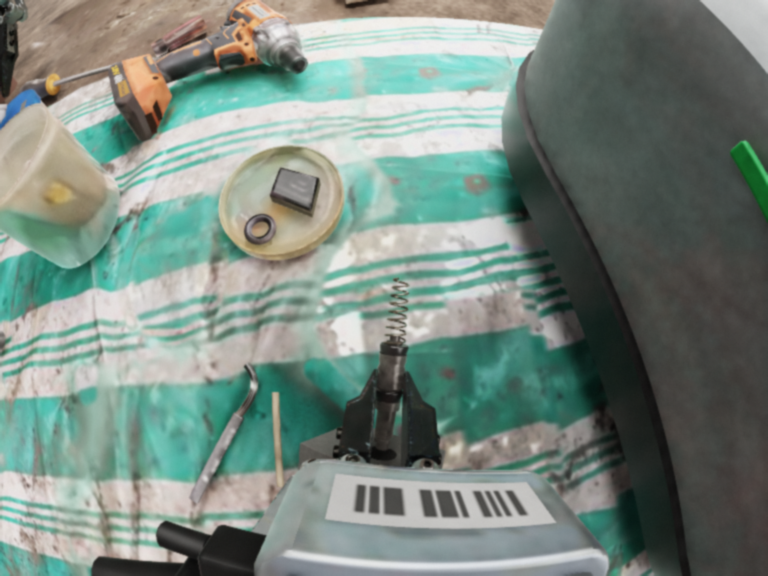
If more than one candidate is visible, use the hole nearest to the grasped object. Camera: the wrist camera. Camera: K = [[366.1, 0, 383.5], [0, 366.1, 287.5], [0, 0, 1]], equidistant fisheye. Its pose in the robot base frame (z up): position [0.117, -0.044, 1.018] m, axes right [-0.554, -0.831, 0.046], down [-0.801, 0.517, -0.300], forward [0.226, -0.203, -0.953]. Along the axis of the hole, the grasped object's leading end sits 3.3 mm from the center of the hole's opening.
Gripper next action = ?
It's lined up and straight, so push it straight in.
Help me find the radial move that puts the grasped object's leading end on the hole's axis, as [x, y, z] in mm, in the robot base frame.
[0.2, 0.3, 0.2]
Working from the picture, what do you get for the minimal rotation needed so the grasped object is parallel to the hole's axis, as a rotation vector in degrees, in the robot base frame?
[1, 1, -1]
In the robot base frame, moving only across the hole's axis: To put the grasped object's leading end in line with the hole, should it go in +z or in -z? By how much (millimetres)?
0.2 mm +z
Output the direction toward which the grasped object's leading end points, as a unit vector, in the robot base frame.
[-0.73, 0.60, -0.33]
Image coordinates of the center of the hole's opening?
(380, 453)
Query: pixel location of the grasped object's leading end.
(382, 447)
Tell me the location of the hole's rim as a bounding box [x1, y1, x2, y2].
[364, 446, 396, 460]
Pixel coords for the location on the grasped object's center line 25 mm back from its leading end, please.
(387, 403)
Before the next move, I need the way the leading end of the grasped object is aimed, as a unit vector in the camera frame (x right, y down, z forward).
[-0.11, 0.99, 0.03]
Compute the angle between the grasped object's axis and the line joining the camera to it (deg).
63.7
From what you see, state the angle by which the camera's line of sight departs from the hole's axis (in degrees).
64.2
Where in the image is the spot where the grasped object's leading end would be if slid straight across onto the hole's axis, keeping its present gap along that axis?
(381, 447)
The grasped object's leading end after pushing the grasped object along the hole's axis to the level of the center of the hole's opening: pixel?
(381, 453)
